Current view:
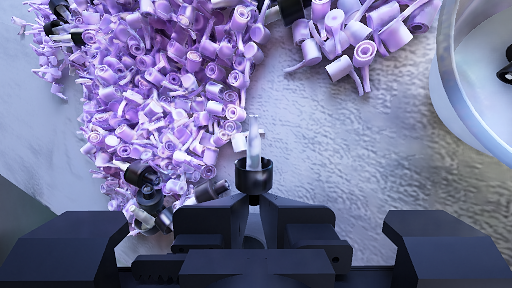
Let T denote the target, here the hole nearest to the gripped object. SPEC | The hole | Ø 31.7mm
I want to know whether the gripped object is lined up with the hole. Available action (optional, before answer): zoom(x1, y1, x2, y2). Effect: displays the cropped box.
zoom(100, 68, 320, 288)
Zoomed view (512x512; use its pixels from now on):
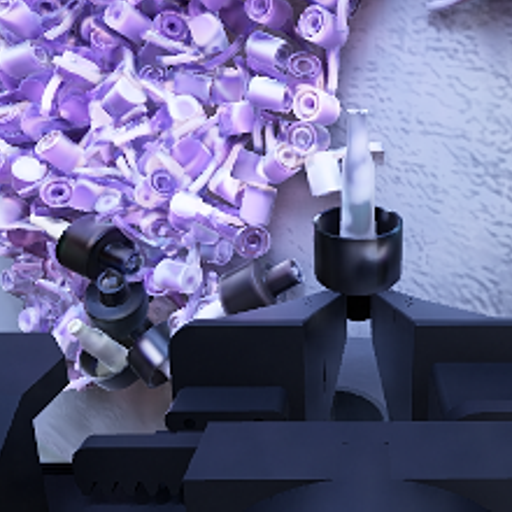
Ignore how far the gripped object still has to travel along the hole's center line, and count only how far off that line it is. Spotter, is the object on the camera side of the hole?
No
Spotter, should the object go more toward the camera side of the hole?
Yes
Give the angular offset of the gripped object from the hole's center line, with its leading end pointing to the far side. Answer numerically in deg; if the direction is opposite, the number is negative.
14
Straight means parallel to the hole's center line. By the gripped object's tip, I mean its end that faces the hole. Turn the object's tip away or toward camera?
toward
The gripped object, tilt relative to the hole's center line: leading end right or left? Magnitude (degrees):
right, 6°
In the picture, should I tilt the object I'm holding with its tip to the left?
Yes
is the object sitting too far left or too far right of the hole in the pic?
too far right
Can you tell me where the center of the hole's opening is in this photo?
(336,416)
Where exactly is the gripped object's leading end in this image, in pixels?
(358,310)
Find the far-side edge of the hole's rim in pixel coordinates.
(339,390)
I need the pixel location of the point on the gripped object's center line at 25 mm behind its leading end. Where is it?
(358,247)
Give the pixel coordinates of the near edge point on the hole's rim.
(331,448)
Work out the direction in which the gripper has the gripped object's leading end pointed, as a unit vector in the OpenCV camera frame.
[0.00, 0.96, 0.29]
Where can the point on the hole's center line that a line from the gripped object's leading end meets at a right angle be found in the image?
(346,327)
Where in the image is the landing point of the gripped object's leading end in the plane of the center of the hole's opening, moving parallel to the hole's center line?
(349,390)
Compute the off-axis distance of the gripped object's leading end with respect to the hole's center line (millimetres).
16.9 mm
